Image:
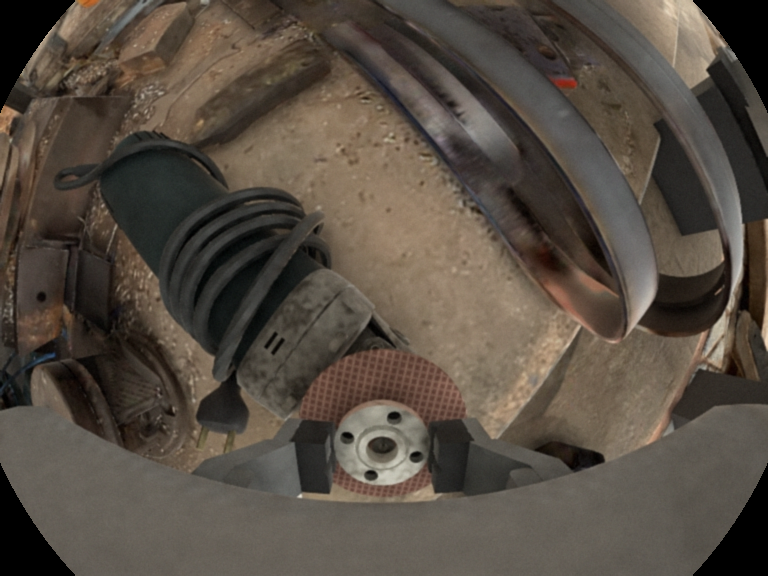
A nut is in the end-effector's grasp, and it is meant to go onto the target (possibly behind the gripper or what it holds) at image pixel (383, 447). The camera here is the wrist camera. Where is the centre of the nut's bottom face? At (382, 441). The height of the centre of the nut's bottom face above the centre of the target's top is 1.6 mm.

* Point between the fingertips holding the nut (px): (381, 439)
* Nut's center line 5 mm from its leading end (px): (382, 448)
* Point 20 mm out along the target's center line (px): (383, 481)
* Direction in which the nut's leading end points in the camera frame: [-0.01, 0.03, 1.00]
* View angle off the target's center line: 30°
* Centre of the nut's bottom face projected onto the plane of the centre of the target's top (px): (382, 438)
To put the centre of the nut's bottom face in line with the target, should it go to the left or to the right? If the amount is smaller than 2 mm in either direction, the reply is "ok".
ok
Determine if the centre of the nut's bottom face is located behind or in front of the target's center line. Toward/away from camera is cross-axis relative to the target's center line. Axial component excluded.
In front
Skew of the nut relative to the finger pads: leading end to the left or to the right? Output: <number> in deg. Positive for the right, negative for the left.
0
